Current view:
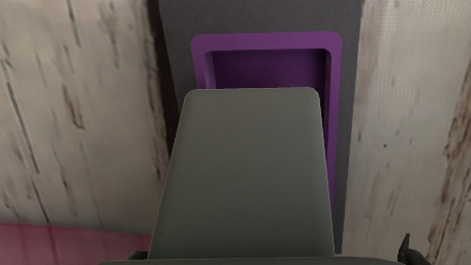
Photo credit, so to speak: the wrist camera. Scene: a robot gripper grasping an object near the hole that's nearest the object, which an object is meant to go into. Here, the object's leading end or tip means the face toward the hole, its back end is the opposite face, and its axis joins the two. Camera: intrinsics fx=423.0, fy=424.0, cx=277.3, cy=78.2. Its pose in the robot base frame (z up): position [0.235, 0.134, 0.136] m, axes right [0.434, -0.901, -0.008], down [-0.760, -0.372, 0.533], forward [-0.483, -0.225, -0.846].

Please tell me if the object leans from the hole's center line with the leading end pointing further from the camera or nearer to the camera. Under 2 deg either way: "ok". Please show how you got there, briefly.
Leading end at (259, 165)
30 mm back along its center line: (255, 259)
If it were straight, that would be at (253, 248)
The difference has a component of 12.7 px further from the camera
At about 2.42 px/mm, that's 12.7 / 2.42 = 5.2 mm
Its back end leans asin(5.2 / 30) = 10° that way, so its leading end points nearer to the camera
Final answer: Nearer

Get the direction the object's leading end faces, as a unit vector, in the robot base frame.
[0.16, 0.08, -0.98]

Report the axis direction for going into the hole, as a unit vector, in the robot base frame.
[0.00, 0.00, -1.00]

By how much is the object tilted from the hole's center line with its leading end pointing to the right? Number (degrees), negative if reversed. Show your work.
Leading end at (259, 165)
30 mm back along its center line: (255, 259)
If it were straight, that would be at (253, 248)
The difference has a component of 1.8 px to the right
At about 3.87 px/mm, that's 1.8 / 3.87 = 0.5 mm
Its back end leans asin(0.5 / 30) = 1° that way, so its leading end points to the left
Final answer: -1

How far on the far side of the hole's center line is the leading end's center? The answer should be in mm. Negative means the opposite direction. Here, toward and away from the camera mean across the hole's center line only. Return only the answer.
-1.7

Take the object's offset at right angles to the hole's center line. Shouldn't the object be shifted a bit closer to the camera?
No

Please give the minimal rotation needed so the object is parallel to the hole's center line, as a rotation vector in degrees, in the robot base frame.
[-5, 9, 0]

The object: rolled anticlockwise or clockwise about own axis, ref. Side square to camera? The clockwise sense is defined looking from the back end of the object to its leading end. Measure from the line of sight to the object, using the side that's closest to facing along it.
Anticlockwise

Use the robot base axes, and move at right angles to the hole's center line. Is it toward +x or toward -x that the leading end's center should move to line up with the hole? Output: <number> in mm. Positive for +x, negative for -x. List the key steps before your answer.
Move to the right ≈ 3.5 mm, along [0.39, -0.92, 0.00]
Move further from the camera ≈ 1.7 mm, along [-0.92, -0.39, 0.00]
x: 3.5 × 0.39 + 1.7 × -0.92 = -0.2 mm
Final answer: -0.2
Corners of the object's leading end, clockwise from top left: (186, 86), (317, 83), (310, 221), (218, 222)
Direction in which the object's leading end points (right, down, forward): [0.00, -0.67, 0.74]
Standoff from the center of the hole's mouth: 11.6 mm
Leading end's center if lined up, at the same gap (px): (270, 169)
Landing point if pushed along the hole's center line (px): (260, 140)
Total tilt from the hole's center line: 10 deg
